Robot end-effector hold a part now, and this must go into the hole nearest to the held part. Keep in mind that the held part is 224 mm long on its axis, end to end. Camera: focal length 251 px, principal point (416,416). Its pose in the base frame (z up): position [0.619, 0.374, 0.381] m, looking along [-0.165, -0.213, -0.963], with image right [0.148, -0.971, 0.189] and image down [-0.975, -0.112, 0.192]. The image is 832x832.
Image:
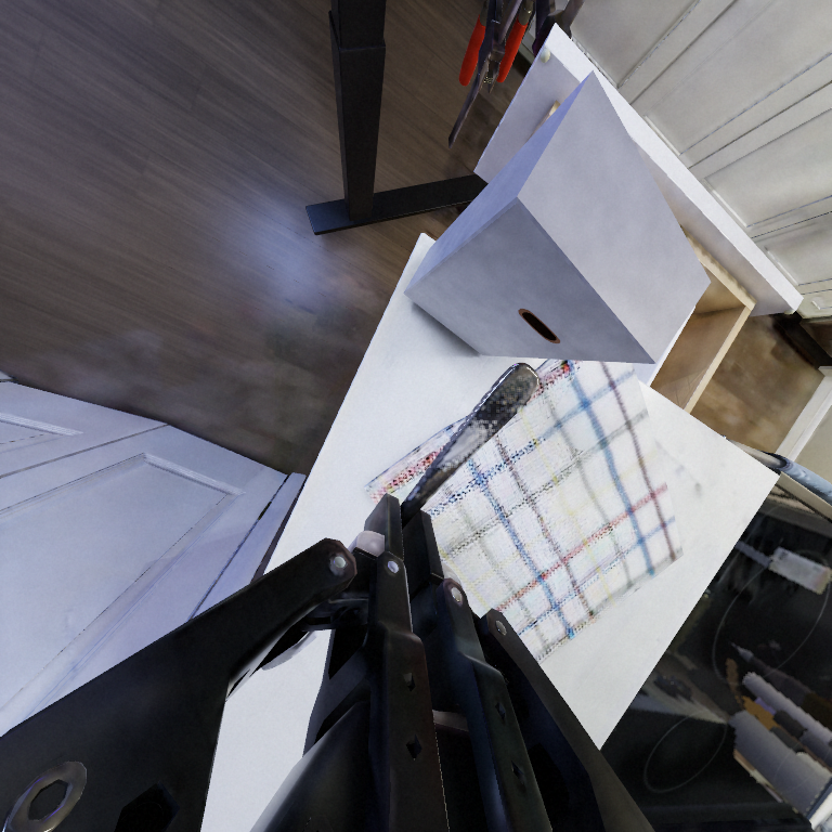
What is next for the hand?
Swing the part's tail end 10° right and 4° to the near side, pivoting on its leading end. Shift the part 7 mm left. Then push it straight in.
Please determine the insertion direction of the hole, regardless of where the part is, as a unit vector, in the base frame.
[0.92, -0.39, 0.00]
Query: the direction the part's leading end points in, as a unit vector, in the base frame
[0.86, -0.49, 0.14]
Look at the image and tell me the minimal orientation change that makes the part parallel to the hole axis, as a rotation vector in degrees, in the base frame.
[3, 8, 6]
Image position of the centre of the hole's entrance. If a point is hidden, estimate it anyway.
(539,327)
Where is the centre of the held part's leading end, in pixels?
(533,368)
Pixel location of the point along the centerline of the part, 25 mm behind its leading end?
(494,412)
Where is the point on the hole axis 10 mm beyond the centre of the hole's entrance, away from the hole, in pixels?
(526,346)
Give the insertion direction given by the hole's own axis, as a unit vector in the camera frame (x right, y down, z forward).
[0.52, -0.85, -0.07]
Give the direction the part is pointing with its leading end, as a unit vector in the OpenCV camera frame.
[0.63, -0.76, -0.18]
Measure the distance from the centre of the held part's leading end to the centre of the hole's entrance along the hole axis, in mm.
17
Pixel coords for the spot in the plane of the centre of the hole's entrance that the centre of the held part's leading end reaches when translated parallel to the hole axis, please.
(554,334)
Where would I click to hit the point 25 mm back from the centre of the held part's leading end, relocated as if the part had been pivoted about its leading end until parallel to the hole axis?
(502,417)
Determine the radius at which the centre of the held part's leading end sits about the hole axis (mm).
7
